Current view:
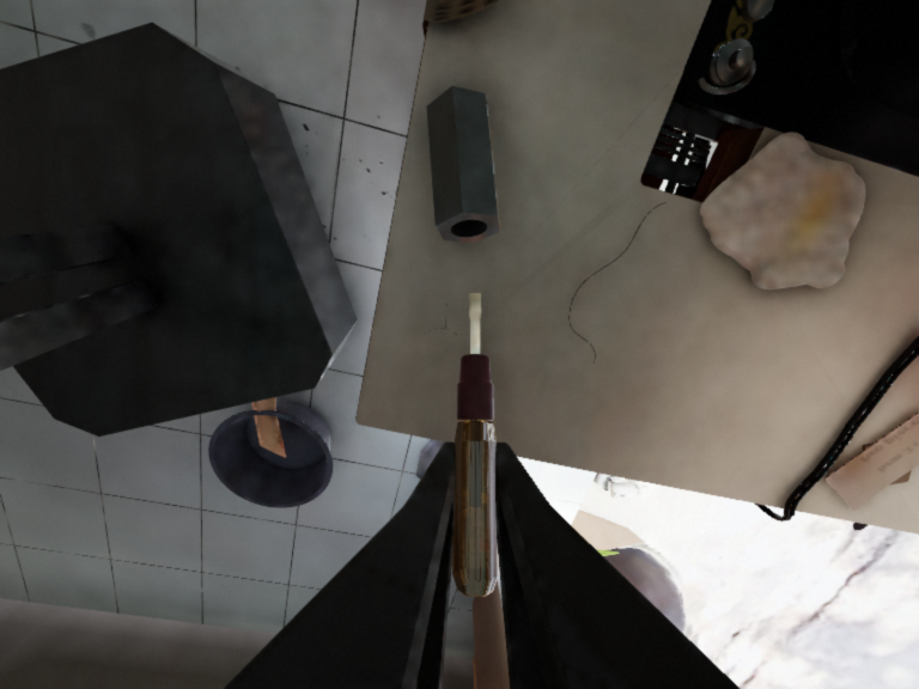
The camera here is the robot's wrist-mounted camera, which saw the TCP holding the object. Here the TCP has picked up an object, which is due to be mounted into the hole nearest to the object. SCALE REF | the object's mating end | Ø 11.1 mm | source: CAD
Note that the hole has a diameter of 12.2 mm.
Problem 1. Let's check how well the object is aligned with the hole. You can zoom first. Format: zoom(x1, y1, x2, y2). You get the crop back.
zoom(350, 200, 610, 460)
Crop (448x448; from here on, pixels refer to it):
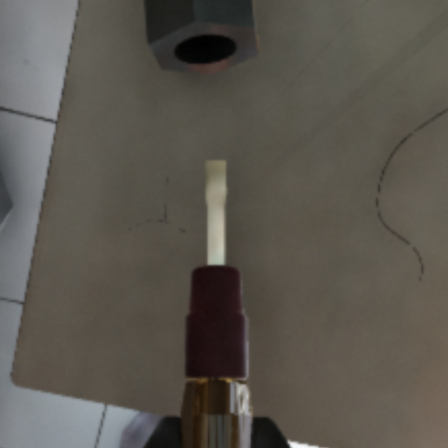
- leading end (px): x=216, y=160
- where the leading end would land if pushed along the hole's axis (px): x=207, y=60
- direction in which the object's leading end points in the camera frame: [0.01, -0.96, 0.28]

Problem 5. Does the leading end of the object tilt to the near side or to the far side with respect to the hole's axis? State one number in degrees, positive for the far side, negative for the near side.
8

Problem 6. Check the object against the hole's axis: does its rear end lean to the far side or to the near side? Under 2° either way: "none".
near side

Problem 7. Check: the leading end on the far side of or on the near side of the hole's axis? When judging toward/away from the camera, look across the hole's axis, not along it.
far side
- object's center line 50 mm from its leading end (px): x=216, y=427
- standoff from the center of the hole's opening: 21.0 mm

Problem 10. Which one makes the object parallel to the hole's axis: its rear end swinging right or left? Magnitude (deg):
right, 5°

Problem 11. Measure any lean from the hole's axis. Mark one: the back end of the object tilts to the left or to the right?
left
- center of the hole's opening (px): x=205, y=50
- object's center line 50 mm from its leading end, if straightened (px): x=239, y=424
